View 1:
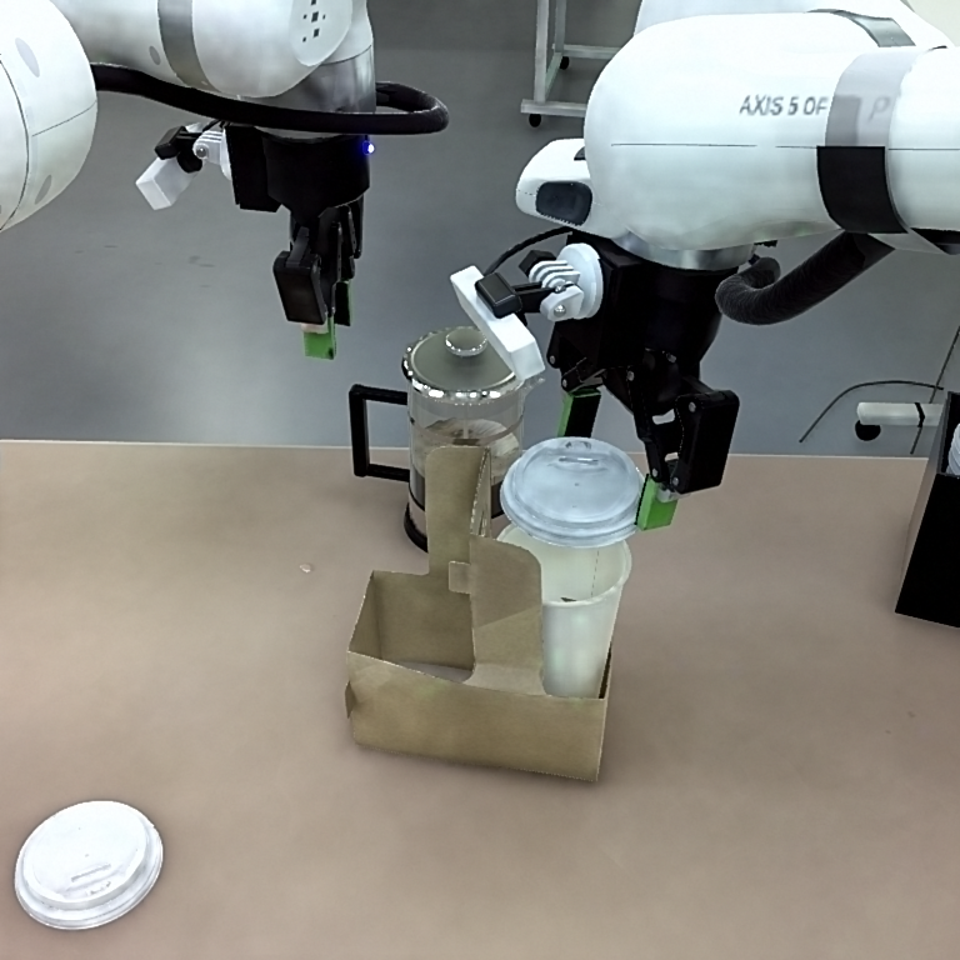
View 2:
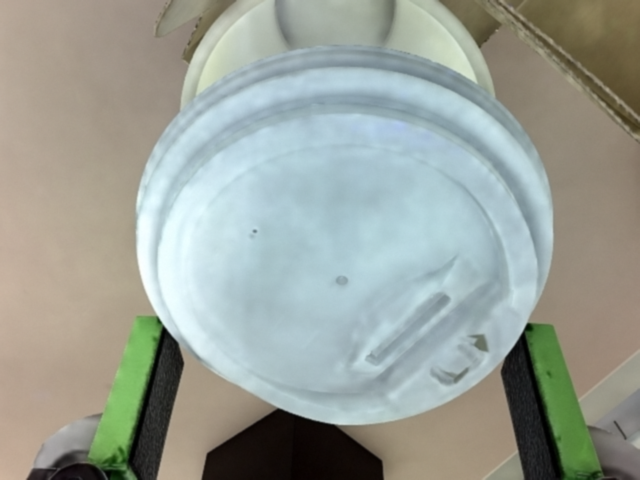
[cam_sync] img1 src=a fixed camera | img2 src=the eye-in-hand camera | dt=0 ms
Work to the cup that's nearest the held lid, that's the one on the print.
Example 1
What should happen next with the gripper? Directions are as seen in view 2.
Shift the held lid 7.7 mm nearer to the camera. Then push it straight on.
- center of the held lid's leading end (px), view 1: [575, 497]
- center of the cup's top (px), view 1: [561, 554]
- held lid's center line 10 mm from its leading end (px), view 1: [576, 485]
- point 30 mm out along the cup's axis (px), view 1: [563, 519]
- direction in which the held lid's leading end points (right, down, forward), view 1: [-0.02, 0.77, 0.64]
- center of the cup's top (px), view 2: [338, 139]
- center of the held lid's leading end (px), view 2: [341, 252]
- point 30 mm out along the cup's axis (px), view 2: [340, 191]
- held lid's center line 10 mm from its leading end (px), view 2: [341, 279]
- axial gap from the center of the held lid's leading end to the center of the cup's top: 44.4 mm
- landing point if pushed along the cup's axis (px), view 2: [339, 163]
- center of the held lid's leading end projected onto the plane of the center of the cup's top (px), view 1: [571, 550]
